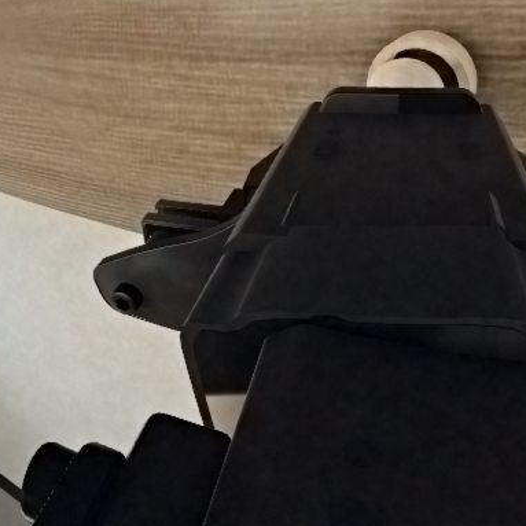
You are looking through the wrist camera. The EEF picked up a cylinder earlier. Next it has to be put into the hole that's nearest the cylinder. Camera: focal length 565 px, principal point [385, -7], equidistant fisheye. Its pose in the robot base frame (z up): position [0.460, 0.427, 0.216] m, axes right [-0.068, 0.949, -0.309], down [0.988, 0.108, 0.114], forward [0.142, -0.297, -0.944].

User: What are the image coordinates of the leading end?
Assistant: [405, 96]
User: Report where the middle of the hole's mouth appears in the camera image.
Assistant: [417, 90]
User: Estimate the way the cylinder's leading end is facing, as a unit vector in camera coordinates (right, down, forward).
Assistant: [0.04, -0.10, 0.99]
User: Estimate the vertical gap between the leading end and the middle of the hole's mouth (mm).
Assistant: 7.2 mm
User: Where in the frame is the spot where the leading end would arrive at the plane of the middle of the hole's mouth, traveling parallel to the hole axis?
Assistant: [410, 91]
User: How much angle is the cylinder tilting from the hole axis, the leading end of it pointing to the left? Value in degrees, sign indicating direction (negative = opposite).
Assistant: 16
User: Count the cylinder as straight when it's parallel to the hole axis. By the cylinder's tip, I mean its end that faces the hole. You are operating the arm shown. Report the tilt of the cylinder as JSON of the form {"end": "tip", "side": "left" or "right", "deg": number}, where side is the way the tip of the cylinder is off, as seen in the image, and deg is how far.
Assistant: {"end": "tip", "side": "left", "deg": 16}
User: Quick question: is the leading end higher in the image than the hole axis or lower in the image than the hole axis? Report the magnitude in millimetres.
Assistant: Lower, 0.6 mm
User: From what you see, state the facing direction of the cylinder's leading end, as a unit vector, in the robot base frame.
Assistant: [0.04, -0.27, -0.96]
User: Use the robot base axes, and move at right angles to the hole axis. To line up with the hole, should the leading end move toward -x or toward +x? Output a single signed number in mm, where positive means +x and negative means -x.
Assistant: -0.8
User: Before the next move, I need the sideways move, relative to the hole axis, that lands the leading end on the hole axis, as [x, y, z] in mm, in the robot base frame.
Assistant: [-0.8, 2.6, 0.0]
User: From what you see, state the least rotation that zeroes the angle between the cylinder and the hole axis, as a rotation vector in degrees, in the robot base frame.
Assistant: [15, 2, 0]
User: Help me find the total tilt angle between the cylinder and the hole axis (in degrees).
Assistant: 16°
